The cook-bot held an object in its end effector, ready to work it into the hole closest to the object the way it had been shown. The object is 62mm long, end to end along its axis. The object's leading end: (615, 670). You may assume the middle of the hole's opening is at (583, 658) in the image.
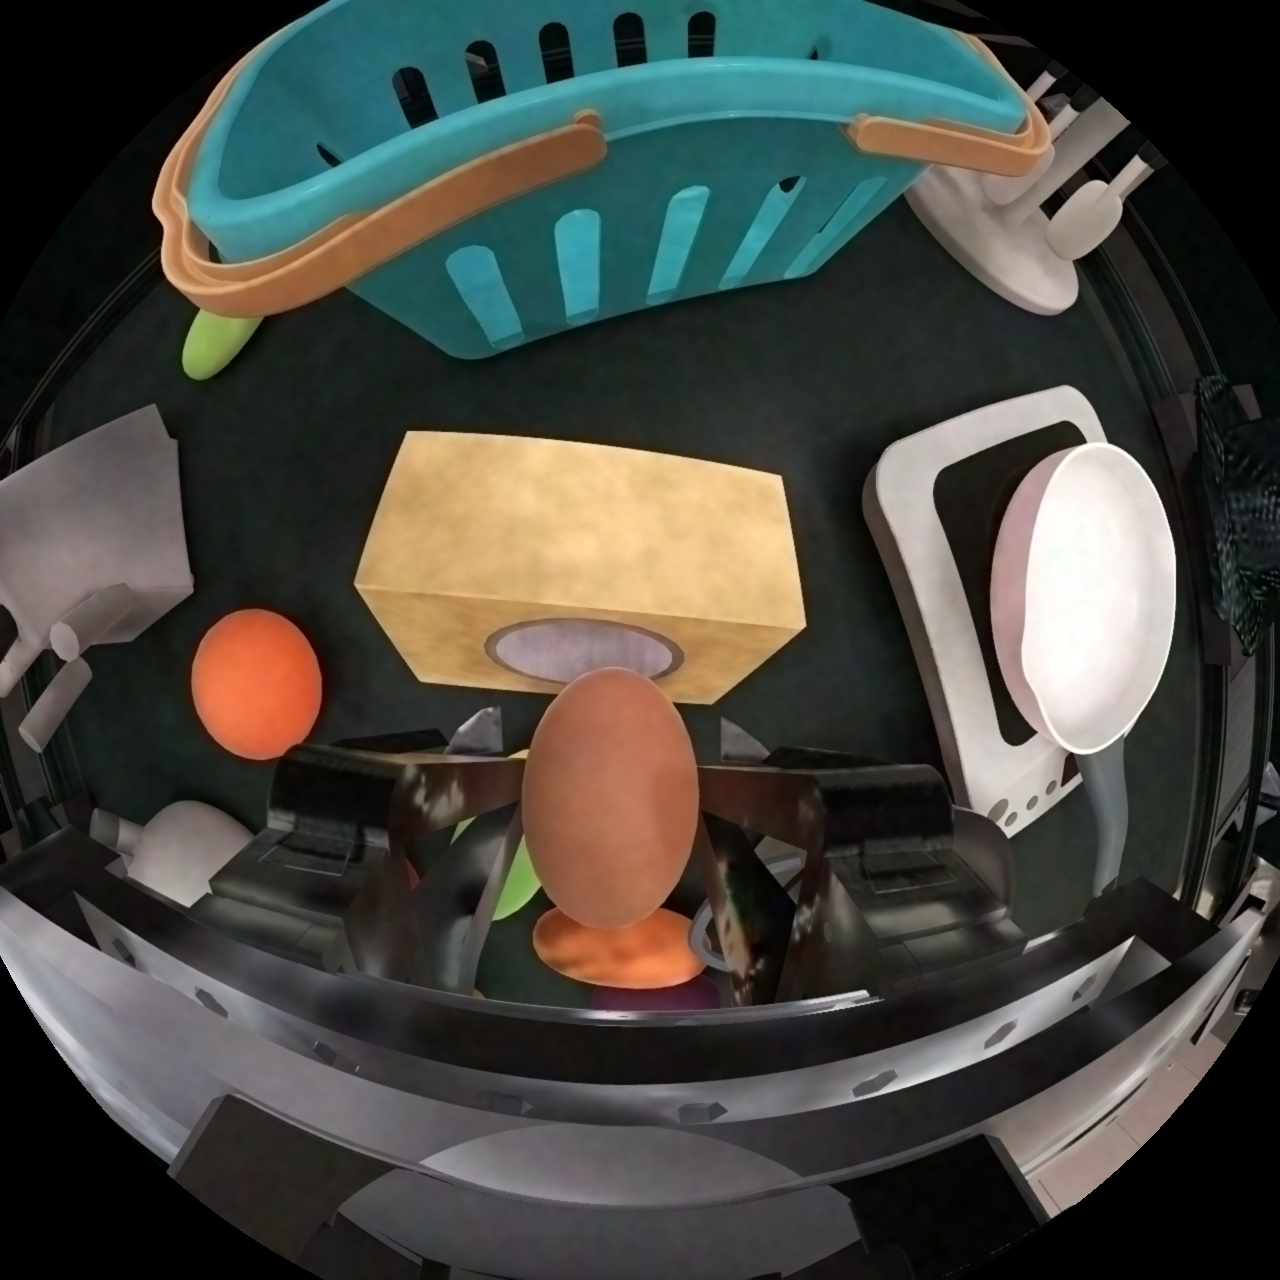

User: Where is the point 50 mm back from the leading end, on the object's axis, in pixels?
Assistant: (608, 878)
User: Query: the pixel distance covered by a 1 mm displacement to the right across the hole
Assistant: 4.0
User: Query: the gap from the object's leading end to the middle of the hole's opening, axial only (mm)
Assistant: 2.8 mm
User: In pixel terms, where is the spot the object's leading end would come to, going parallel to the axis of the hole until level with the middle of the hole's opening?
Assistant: (616, 660)
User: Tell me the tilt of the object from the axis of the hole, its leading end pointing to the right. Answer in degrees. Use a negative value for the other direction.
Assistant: +1
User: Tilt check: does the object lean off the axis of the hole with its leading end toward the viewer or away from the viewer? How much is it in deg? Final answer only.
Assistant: away, 3 degrees
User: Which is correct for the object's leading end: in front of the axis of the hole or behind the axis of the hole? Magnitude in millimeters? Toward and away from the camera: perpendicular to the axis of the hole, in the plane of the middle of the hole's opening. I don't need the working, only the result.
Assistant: behind, 0.3 mm
